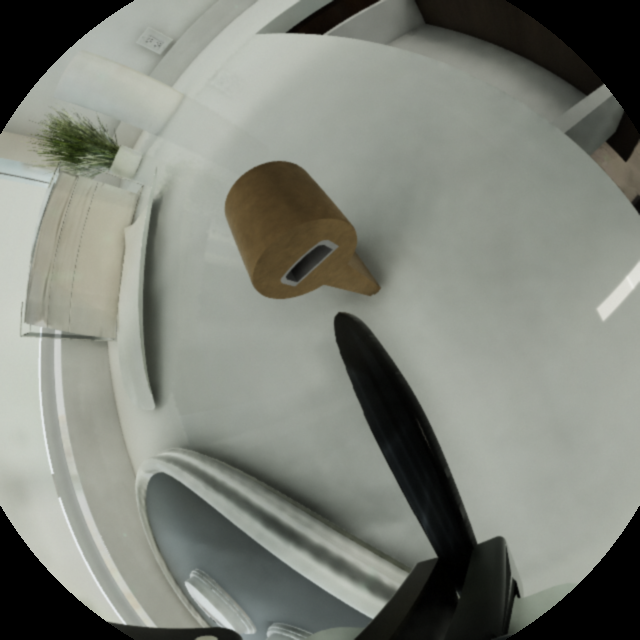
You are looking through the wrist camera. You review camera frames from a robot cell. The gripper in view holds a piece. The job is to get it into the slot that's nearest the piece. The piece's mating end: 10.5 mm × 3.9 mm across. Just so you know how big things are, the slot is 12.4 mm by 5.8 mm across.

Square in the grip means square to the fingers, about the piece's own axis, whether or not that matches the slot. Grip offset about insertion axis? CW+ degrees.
-14°
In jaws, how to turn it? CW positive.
+14°
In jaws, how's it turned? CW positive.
-14°
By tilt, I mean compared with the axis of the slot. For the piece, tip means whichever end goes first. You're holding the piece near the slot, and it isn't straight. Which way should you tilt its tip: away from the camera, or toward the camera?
toward
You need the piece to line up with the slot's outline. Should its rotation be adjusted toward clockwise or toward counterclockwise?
It should be adjusted toward clockwise.
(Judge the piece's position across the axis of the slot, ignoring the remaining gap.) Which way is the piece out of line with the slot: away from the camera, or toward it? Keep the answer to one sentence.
It is out of line away from the camera.
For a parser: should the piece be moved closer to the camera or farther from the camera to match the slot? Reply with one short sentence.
It should be moved closer to the camera.
